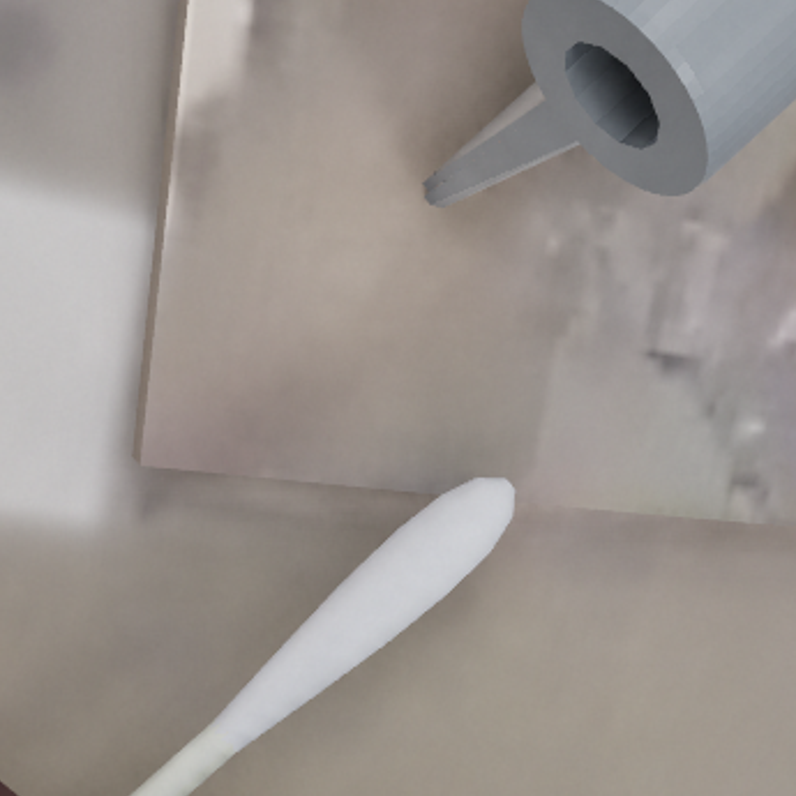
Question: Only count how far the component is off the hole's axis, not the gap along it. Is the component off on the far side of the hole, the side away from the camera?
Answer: Yes
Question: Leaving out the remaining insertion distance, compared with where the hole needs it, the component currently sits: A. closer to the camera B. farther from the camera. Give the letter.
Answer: B
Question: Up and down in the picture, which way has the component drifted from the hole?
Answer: Down
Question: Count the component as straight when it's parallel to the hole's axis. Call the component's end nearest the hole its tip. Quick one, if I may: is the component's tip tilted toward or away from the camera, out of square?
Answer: Toward
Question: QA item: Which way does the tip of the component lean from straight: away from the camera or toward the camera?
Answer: The tip leans 2.4° toward the camera.
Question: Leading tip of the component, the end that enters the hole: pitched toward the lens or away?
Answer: Toward the lens
